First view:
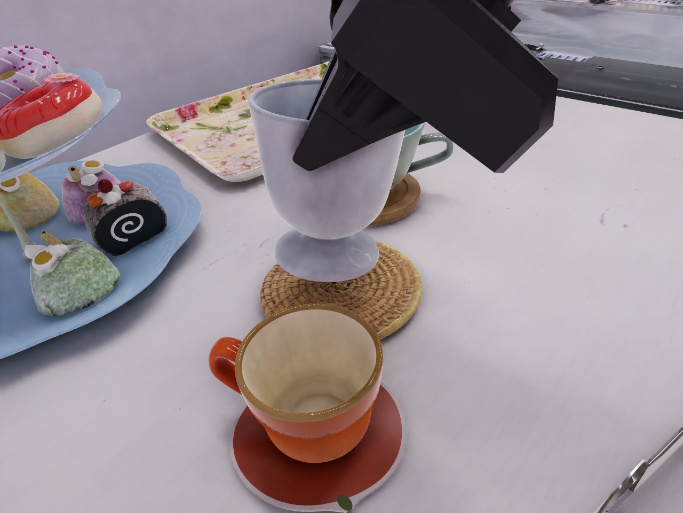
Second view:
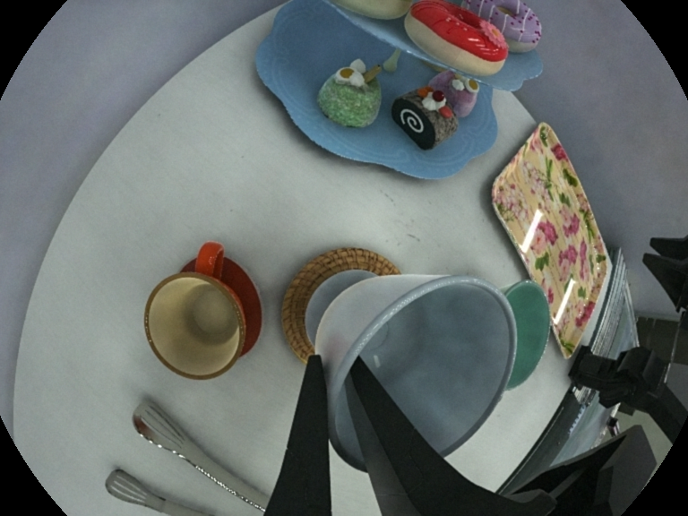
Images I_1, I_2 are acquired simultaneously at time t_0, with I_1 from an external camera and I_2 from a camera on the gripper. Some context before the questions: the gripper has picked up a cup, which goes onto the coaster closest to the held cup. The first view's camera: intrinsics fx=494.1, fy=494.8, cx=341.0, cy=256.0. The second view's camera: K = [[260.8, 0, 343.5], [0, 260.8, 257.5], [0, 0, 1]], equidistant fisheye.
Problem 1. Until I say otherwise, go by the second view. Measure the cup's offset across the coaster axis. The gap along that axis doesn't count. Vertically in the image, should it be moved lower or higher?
Lower
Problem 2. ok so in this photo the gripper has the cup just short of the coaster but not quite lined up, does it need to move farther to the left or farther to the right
farther to the right
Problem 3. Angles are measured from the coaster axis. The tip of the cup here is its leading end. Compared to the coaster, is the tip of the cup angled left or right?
Left.
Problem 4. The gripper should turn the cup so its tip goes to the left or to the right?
So the tip goes to the right.
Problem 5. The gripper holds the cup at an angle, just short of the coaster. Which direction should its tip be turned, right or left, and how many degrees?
Right, 5.2 degrees
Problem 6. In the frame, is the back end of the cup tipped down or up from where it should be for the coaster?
down
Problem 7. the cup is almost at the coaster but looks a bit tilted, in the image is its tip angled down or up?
its tip is angled up.
